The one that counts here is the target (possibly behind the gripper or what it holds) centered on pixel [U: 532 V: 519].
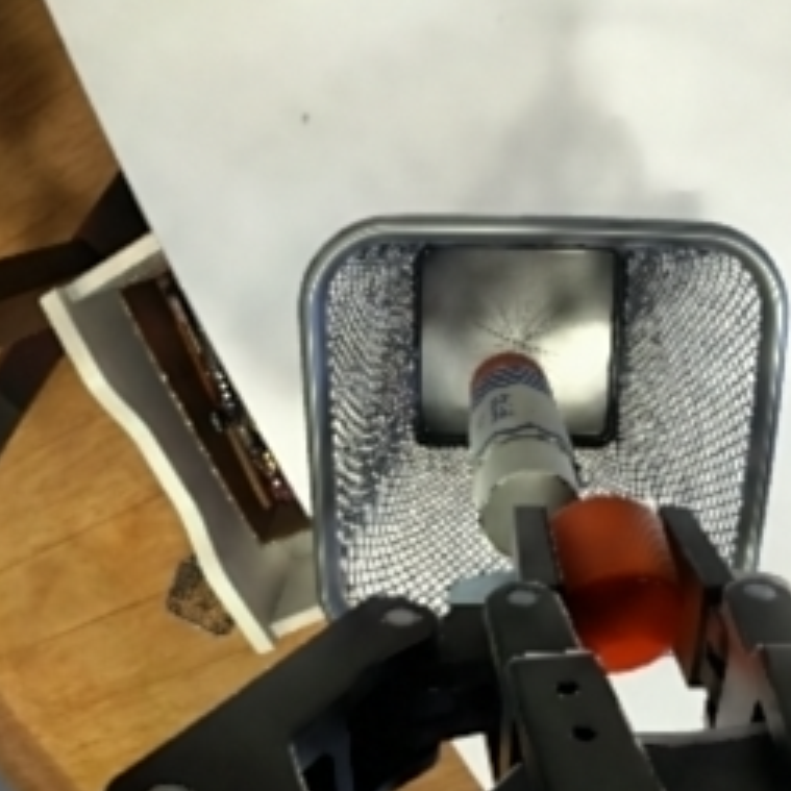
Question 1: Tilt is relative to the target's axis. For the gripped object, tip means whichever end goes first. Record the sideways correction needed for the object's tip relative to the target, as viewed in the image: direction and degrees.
Left, 3°

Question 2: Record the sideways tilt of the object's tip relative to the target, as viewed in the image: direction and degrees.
Right, 3°

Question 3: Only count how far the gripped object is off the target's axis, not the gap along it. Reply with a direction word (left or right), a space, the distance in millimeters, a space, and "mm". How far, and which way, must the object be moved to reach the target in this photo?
left 13 mm

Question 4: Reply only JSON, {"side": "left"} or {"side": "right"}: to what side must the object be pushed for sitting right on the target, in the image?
{"side": "left"}

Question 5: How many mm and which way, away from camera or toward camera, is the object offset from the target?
4 mm away from the camera.

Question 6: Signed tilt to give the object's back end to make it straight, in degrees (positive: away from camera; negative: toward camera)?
-10°

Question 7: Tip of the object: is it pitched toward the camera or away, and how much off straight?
Toward, 10°
